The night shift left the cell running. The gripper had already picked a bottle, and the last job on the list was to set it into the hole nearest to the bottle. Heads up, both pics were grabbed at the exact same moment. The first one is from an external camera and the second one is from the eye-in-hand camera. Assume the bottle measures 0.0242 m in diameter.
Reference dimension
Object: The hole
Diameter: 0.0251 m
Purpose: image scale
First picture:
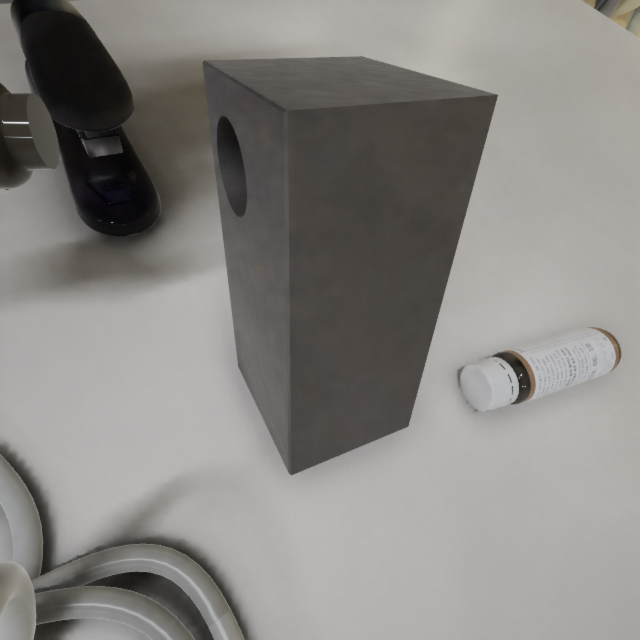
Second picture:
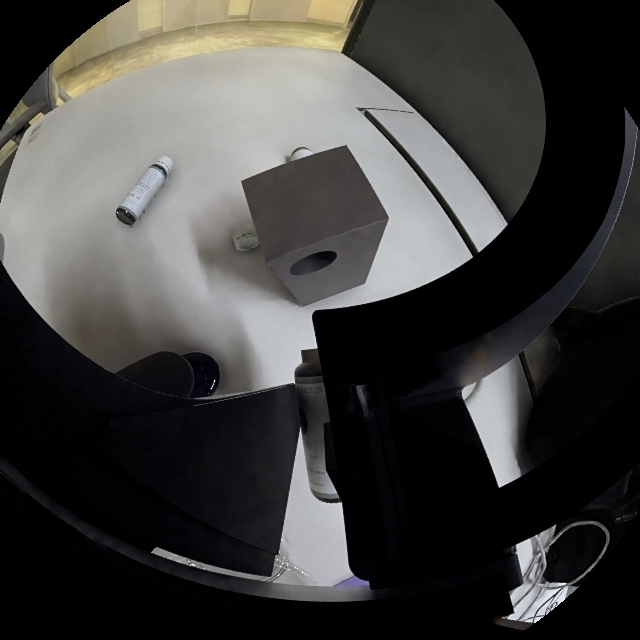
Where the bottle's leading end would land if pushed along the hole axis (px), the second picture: [289, 265]
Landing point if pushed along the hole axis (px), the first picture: [215, 119]
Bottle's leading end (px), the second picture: [319, 348]
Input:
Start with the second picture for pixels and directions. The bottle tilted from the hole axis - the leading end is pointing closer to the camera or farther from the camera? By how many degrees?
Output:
1° closer
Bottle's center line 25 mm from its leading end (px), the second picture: [325, 404]
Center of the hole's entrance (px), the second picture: [313, 263]
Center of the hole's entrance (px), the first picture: [231, 168]
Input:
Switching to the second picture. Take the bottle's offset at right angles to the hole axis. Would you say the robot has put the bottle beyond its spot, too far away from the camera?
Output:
No
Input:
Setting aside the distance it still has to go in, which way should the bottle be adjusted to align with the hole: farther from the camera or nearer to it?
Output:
Farther
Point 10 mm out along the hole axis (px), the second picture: [320, 281]
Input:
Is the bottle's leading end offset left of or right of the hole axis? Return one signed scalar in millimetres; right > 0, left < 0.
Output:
-11.2
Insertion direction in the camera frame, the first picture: [0.90, -0.25, 0.37]
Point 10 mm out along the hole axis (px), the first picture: [192, 173]
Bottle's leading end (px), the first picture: [44, 132]
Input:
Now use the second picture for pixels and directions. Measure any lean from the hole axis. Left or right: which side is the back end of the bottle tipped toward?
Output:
Left
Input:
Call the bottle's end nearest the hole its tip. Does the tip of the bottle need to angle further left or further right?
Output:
Further left
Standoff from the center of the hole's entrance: 40.1 mm
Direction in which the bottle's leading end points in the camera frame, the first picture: [0.98, -0.11, 0.19]
